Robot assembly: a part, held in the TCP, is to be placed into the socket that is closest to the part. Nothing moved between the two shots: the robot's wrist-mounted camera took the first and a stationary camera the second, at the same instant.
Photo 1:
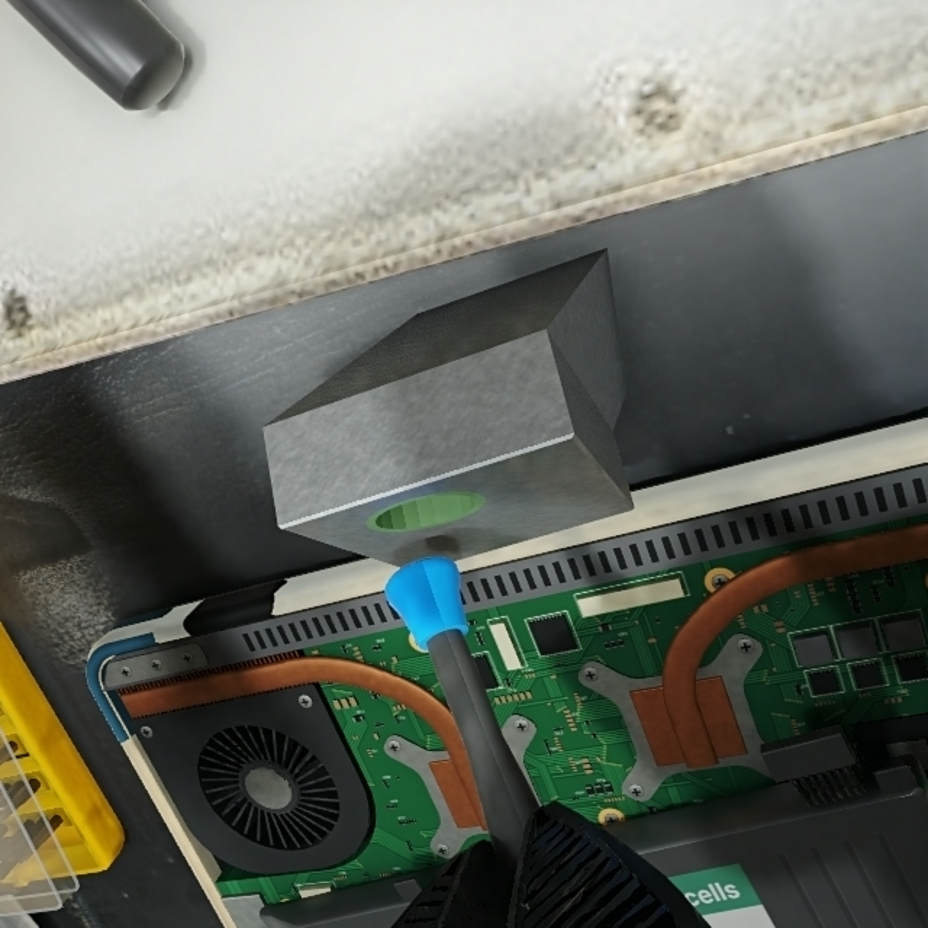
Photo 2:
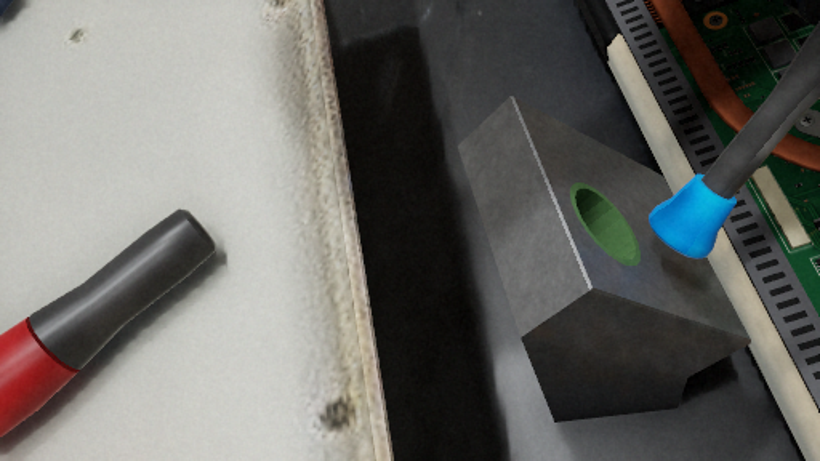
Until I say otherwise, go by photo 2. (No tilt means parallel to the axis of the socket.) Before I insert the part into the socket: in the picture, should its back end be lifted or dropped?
Dropped
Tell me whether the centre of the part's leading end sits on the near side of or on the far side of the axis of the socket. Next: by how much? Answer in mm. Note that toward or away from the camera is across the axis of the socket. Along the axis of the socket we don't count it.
4 mm to the far side
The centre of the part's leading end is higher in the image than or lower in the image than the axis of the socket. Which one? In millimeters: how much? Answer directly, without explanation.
11 mm lower
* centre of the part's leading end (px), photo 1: (419, 574)
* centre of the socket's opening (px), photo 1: (426, 512)
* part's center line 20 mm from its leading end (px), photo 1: (456, 670)
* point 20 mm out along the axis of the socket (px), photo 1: (449, 622)
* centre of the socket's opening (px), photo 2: (605, 223)
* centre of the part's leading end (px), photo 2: (675, 238)
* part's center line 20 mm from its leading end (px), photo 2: (737, 163)
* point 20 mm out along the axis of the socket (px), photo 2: (682, 166)
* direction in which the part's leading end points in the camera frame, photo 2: [-0.44, 0.75, 0.50]
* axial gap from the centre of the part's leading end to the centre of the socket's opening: 8 mm
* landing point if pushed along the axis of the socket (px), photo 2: (643, 259)
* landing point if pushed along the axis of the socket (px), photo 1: (410, 531)
